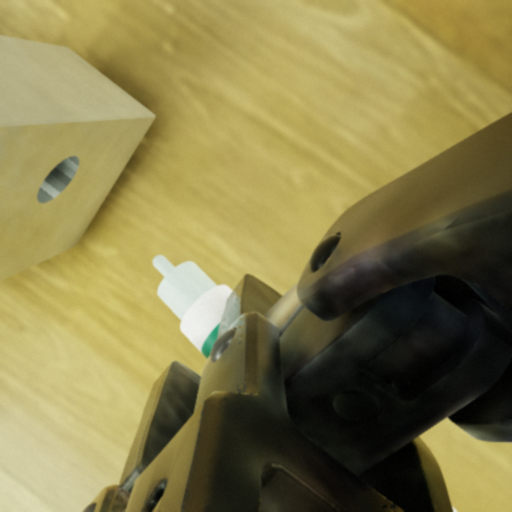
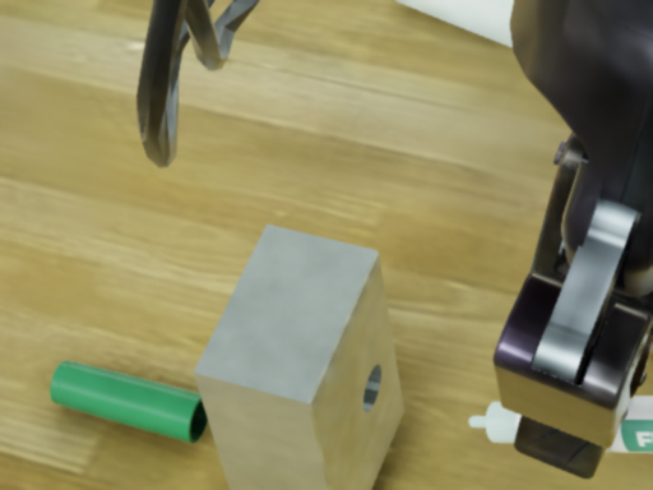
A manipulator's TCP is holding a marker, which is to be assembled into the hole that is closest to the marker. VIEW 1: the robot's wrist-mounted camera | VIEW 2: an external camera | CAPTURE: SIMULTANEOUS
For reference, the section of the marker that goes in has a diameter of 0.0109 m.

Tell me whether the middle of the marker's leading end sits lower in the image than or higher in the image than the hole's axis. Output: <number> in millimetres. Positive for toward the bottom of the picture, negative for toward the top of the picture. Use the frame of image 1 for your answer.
0.4

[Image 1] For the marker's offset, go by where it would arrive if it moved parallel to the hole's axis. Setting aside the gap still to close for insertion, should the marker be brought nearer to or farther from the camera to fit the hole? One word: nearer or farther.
nearer

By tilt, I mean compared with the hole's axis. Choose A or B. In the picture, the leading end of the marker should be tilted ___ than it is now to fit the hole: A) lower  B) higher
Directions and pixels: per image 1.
A

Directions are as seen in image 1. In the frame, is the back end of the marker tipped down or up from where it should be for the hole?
down

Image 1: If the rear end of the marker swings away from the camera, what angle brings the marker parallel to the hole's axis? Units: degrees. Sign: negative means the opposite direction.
20

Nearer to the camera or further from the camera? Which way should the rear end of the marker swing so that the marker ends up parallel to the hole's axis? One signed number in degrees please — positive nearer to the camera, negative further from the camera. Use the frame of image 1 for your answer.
-20
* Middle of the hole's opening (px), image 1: (58, 179)
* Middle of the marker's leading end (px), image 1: (155, 257)
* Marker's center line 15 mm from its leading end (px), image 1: (196, 300)
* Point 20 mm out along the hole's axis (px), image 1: (127, 233)
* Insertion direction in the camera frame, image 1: [-0.79, -0.61, 0.01]
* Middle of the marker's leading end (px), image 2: (469, 421)
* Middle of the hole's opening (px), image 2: (372, 388)
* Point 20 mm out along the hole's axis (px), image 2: (441, 406)
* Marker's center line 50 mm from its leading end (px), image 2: (641, 424)
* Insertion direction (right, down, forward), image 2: [-0.93, -0.22, 0.31]
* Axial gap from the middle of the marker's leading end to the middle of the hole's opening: 28.1 mm
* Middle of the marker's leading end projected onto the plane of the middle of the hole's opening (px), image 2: (371, 395)
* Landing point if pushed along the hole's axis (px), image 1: (60, 183)
